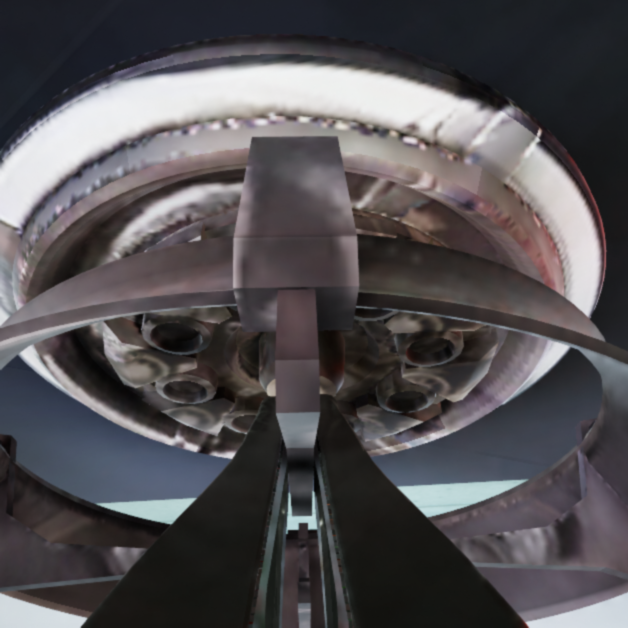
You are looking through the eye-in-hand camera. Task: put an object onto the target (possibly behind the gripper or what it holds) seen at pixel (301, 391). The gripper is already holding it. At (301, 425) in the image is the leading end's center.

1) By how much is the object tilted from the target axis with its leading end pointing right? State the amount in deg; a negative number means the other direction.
-2
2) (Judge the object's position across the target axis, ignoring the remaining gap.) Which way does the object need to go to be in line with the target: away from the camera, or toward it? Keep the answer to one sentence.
It needs to go toward the camera.
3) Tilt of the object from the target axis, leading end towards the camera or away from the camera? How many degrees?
1° away
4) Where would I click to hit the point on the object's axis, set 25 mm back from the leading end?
(302, 493)
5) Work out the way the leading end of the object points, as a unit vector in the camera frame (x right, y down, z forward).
[-0.04, -0.78, 0.63]
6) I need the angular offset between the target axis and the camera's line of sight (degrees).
60
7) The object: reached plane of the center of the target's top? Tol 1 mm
No
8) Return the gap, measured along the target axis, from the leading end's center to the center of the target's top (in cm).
1.21
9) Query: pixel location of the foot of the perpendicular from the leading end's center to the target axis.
(301, 421)
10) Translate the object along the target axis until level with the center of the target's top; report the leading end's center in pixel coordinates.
(301, 396)
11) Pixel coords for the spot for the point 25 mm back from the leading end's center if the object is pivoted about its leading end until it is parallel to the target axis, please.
(300, 494)
